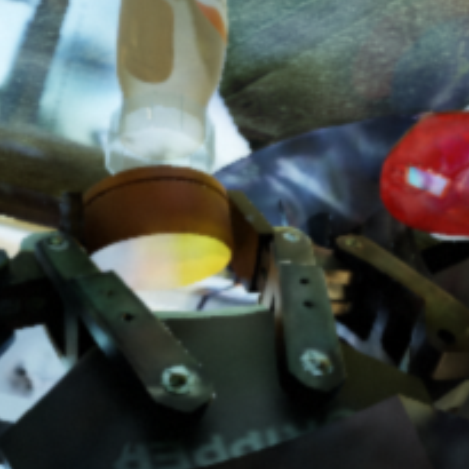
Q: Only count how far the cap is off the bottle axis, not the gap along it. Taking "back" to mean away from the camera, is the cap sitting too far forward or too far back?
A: too far forward
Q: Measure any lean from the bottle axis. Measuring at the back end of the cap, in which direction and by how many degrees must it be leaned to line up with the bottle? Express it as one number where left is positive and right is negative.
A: +10°
